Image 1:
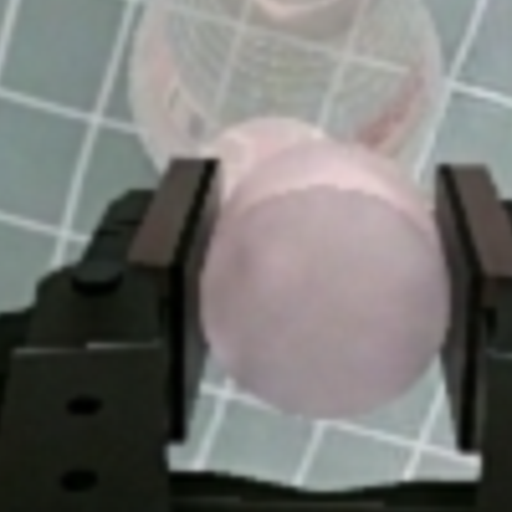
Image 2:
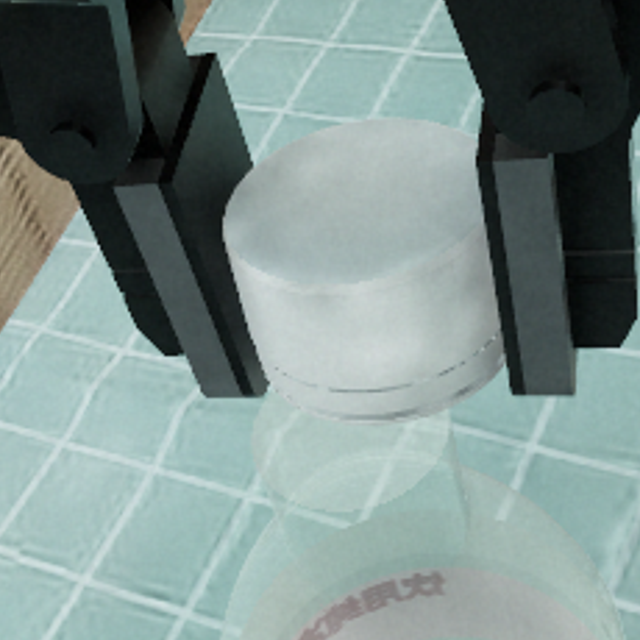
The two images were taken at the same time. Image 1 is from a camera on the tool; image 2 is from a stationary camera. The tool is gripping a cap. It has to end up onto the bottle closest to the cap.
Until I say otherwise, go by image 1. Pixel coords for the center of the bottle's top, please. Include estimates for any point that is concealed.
(274, 196)
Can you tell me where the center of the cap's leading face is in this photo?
(326, 247)
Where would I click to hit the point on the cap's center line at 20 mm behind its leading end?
(324, 303)
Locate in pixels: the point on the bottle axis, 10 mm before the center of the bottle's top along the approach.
(271, 223)
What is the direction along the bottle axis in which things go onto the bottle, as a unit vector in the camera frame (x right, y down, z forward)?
[0.01, -0.27, 0.96]
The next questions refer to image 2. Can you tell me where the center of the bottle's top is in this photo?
(348, 428)
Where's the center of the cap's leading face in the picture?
(387, 333)
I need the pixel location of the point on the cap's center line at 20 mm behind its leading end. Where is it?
(357, 199)
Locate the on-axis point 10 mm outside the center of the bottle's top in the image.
(334, 379)
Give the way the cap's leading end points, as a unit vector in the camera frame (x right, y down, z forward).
[0.26, 0.75, 0.61]
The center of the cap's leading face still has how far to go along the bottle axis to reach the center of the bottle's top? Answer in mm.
18 mm
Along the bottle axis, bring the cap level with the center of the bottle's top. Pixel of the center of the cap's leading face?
(410, 426)
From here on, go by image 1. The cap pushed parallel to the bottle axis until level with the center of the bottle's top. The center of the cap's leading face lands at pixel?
(325, 195)
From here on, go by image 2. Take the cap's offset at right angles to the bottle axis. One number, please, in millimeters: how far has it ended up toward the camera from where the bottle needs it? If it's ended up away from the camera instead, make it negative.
+2 mm
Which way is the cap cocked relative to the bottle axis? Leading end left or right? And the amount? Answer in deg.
left, 1°
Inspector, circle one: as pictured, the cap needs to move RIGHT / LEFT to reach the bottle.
Left
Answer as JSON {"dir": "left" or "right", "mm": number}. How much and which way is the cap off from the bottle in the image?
{"dir": "right", "mm": 8}
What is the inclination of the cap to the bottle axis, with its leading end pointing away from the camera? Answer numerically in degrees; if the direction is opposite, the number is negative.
-6
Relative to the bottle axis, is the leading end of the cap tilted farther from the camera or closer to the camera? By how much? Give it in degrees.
closer, 6°
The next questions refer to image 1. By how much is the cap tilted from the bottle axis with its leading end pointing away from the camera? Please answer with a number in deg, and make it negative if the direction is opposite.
+6
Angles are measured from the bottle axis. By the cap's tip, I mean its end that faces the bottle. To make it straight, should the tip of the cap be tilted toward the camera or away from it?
The tip should be tilted 6° toward the camera.
